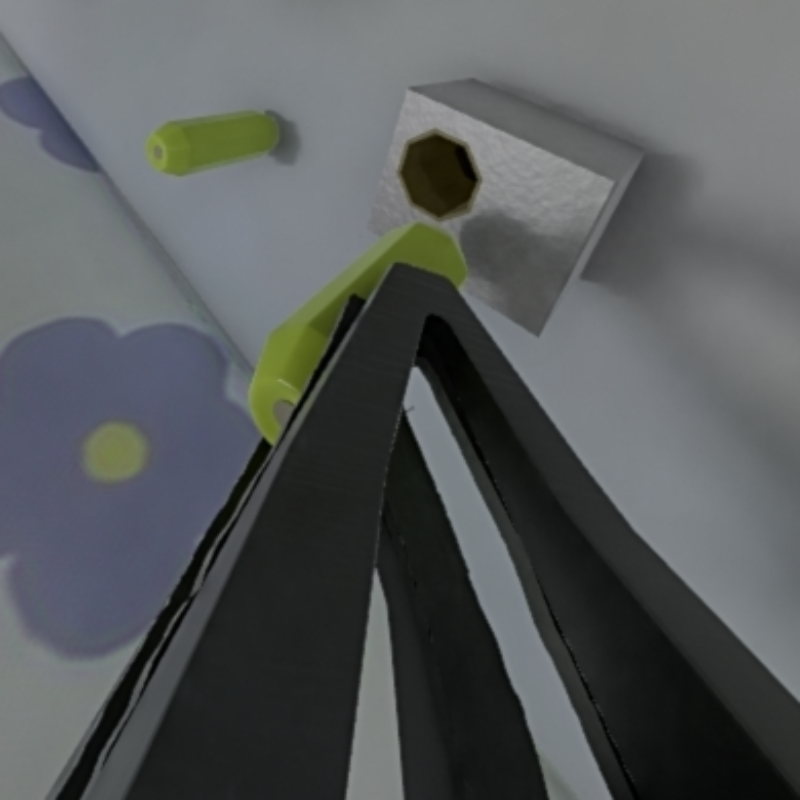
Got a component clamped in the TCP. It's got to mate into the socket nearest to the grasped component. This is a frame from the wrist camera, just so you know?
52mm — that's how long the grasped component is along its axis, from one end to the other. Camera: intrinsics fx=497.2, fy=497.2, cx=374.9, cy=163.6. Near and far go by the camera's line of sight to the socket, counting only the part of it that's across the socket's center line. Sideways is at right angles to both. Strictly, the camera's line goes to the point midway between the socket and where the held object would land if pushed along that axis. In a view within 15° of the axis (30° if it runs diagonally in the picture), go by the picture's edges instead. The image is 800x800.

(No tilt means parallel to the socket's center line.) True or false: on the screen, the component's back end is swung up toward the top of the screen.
False
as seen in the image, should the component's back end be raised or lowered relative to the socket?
it should be raised.
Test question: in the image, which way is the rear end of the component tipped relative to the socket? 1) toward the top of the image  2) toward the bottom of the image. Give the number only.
2
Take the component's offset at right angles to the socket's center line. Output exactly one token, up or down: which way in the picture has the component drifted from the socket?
down
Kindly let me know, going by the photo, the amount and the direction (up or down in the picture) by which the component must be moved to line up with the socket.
Up, 15 mm
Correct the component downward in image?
No
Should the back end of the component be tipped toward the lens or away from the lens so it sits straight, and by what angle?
Away from the lens, 3°
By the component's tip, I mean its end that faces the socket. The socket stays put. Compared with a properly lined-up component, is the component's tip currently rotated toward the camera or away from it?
The tip is rotated 3° away from the camera.
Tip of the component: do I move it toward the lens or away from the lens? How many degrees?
Toward the lens, 3°
